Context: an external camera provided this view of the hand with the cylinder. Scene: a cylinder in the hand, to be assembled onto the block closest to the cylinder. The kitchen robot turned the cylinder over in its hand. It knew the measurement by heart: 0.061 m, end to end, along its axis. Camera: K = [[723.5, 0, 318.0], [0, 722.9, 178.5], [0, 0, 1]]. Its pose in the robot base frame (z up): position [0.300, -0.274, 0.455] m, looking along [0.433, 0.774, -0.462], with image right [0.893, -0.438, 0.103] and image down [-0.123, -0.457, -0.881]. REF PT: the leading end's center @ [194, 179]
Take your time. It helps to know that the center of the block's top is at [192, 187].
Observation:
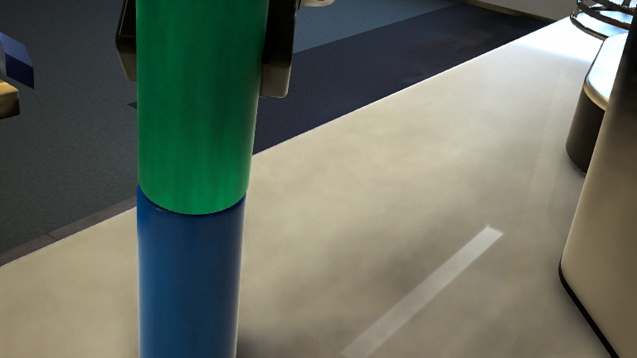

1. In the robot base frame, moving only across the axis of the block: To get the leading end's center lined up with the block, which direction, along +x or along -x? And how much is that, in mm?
0.3 mm -x
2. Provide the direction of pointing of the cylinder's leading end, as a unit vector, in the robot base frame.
[0.04, 0.18, -0.98]
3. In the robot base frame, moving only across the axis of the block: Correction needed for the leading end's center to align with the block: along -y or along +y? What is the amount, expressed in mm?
0.6 mm +y
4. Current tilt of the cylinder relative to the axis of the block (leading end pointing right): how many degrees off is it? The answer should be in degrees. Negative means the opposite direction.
-1
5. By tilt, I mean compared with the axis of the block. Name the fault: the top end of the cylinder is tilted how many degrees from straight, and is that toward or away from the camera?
11 degrees toward the camera
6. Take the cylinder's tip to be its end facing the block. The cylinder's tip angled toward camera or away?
away
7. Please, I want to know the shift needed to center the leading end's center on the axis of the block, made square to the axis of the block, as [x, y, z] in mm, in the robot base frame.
[-0.3, 0.6, 0.0]
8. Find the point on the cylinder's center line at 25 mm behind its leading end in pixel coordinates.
[198, 101]
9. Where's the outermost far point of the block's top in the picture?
[192, 162]
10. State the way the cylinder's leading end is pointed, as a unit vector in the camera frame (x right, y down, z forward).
[-0.14, 0.78, 0.61]
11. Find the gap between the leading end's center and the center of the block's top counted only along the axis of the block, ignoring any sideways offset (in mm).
2.8
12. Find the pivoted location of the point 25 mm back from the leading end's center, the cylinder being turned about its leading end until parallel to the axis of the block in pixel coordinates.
[196, 92]
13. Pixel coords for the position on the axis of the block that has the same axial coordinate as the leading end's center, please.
[192, 178]
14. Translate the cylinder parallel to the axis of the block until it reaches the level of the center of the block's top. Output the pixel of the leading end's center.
[194, 188]
